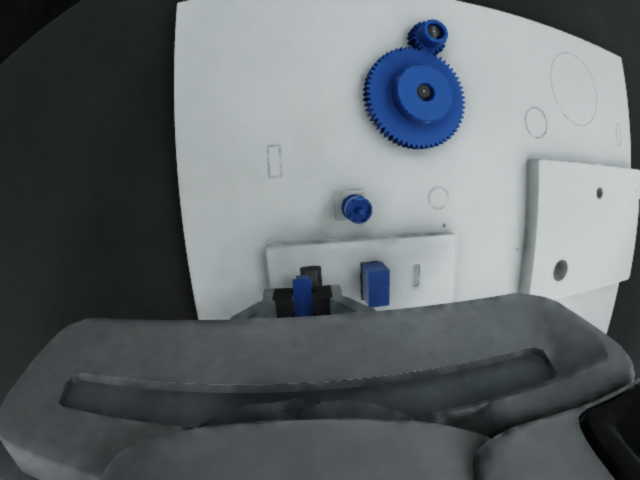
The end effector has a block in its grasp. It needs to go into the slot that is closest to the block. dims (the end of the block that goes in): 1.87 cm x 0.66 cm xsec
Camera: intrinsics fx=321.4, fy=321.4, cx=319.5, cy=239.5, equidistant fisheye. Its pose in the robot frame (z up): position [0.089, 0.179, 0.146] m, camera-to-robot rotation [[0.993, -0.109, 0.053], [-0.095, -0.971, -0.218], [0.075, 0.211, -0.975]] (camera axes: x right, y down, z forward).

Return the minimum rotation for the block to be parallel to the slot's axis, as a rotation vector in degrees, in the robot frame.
[0, 1, 0]
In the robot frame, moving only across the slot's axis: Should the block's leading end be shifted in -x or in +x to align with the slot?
+x
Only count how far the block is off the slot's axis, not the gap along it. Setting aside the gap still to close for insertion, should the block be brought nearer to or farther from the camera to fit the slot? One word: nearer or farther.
farther
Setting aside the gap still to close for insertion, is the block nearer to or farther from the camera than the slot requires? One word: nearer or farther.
nearer
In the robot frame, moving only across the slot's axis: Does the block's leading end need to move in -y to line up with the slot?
yes
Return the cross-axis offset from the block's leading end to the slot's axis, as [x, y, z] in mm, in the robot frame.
[5.1, -1.6, 0.0]
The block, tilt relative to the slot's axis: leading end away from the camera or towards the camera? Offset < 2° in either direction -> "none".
none
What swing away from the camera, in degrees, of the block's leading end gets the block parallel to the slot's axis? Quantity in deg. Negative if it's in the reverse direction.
0
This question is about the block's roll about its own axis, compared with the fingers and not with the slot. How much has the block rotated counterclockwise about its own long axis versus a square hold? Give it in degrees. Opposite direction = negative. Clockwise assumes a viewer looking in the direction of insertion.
0
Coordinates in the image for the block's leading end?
[303, 291]
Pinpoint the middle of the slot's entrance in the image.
[311, 286]
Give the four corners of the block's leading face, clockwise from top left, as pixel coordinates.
[295, 275], [307, 274], [310, 305], [298, 306]
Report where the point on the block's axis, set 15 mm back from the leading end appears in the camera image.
[303, 301]
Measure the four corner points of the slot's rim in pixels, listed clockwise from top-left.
[304, 270], [317, 269], [318, 300], [306, 301]
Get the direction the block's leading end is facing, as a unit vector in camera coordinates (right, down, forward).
[-0.06, -0.21, 0.97]
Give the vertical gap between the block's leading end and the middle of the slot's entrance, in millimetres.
10.4 mm
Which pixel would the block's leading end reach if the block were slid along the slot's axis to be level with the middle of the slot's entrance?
[302, 284]
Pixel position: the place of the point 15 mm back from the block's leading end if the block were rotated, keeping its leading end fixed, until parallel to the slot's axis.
[303, 301]
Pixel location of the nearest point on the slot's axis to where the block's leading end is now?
[312, 292]
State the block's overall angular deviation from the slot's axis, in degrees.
1°
